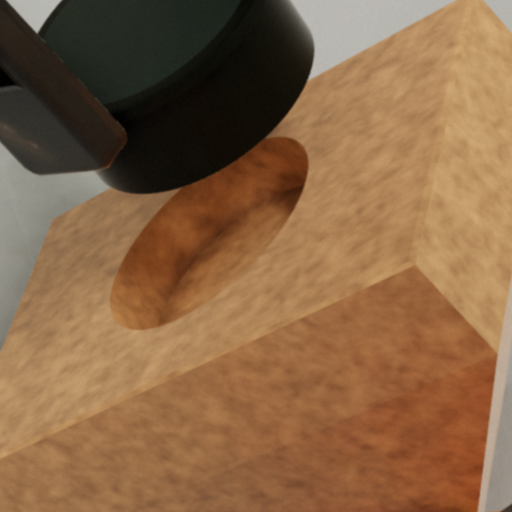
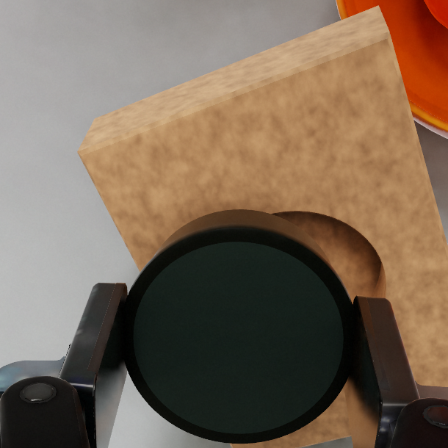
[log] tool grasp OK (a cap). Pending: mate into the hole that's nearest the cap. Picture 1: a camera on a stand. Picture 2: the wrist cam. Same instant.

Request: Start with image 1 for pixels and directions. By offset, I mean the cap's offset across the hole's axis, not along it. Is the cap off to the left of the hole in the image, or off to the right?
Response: It's off to the right.
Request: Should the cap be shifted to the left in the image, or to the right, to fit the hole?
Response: It should be shifted to the left.
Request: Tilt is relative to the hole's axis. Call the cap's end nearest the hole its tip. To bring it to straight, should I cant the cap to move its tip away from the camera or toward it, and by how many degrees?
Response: Tip toward the camera, 11°
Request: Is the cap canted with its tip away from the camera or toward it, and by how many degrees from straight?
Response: Tip away from the camera, 11°
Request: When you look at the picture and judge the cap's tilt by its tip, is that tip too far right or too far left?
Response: The tip is too far left.
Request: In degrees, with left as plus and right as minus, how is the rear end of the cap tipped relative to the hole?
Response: -6°
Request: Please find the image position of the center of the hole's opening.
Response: x=207, y=231
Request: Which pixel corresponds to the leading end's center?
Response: x=200, y=99
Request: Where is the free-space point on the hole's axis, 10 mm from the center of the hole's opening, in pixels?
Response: x=170, y=193
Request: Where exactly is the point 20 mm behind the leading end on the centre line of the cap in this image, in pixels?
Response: x=141, y=16
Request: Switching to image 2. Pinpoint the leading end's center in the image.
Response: x=239, y=305
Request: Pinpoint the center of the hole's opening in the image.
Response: x=293, y=292
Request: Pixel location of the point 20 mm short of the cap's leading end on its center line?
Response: x=236, y=342
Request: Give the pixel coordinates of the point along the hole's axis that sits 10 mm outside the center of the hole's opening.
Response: x=293, y=315
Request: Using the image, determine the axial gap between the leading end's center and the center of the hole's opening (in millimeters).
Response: 18.7 mm
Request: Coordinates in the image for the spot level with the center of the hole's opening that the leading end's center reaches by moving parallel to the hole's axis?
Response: x=242, y=262
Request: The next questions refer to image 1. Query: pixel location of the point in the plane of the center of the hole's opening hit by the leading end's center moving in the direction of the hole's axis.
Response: x=270, y=172
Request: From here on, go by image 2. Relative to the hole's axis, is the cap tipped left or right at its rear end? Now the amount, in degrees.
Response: right, 1 degree
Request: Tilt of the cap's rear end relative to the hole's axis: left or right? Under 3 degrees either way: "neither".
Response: neither
